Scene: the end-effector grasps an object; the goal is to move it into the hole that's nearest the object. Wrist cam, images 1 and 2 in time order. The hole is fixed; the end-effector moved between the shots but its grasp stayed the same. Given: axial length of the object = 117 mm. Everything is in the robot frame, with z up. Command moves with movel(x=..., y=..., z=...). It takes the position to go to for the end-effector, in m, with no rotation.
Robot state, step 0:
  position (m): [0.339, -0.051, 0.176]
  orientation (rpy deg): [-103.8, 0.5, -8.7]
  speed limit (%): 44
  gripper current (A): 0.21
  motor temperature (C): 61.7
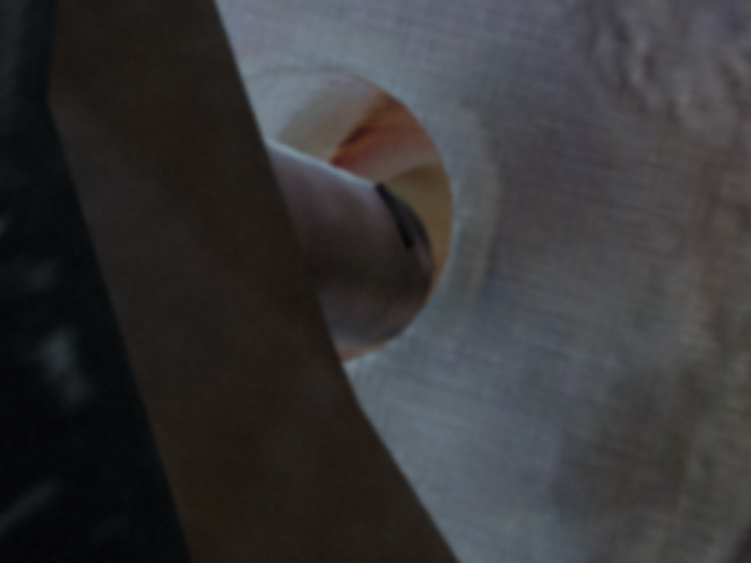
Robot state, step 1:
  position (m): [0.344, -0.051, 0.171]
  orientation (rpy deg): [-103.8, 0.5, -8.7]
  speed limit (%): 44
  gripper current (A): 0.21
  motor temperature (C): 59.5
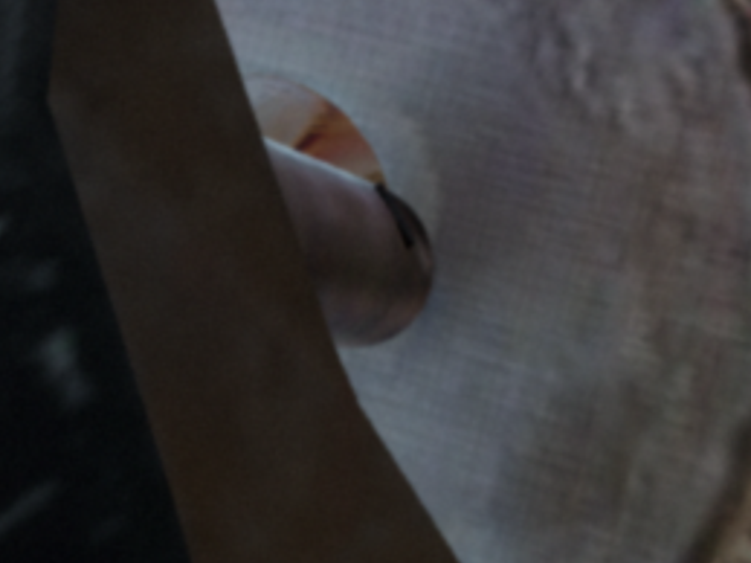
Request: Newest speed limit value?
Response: 44%
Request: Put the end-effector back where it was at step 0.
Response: movel(x=0.339, y=-0.051, z=0.176)
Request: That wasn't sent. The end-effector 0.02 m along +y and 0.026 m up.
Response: movel(x=0.344, y=-0.031, z=0.197)
